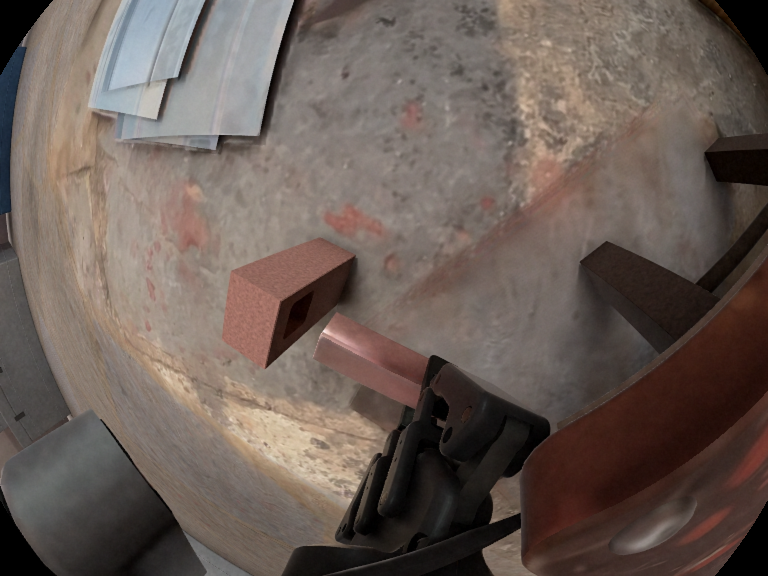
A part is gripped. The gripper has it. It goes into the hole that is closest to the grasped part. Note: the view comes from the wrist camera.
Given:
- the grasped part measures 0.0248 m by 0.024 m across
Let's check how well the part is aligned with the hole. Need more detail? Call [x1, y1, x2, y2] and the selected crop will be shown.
[240, 240, 430, 430]
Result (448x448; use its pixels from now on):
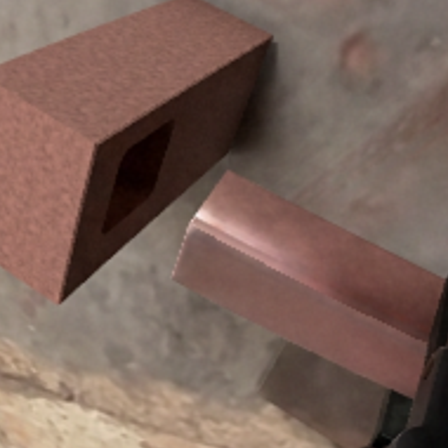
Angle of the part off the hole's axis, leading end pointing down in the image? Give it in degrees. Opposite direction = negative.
1
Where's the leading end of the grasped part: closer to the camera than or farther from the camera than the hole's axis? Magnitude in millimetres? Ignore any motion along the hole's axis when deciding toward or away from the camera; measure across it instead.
farther, 4.3 mm
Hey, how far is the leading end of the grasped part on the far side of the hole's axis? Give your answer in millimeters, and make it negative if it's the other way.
4.3
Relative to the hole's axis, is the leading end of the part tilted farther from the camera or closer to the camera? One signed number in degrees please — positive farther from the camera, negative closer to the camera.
-4
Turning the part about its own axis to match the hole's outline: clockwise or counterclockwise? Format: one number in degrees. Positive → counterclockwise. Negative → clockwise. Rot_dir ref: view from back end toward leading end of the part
-11
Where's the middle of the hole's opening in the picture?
(139, 175)
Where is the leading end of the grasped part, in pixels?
(199, 224)
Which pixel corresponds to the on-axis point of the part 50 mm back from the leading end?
(374, 313)
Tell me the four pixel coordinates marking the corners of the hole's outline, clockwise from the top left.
(123, 152), (177, 115), (152, 194), (99, 239)
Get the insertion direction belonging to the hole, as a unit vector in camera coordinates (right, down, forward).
[-0.89, -0.45, 0.11]
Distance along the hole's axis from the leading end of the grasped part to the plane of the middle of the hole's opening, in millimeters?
19.2 mm
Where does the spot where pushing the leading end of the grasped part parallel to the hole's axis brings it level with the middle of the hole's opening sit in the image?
(137, 189)
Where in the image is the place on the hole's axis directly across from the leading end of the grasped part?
(202, 211)
